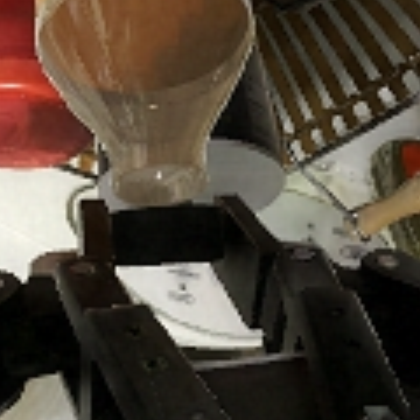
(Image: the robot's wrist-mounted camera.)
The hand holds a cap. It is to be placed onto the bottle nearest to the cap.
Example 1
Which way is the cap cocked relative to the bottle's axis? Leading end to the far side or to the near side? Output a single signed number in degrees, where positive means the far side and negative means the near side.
-19
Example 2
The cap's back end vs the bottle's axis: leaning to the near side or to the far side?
far side
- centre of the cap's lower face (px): [164, 210]
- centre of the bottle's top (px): [160, 187]
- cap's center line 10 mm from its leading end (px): [166, 249]
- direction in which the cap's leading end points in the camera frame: [-0.04, -0.98, 0.20]
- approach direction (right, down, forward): [0.01, -0.86, 0.51]
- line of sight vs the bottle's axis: 63°
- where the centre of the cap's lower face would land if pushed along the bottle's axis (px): [162, 181]
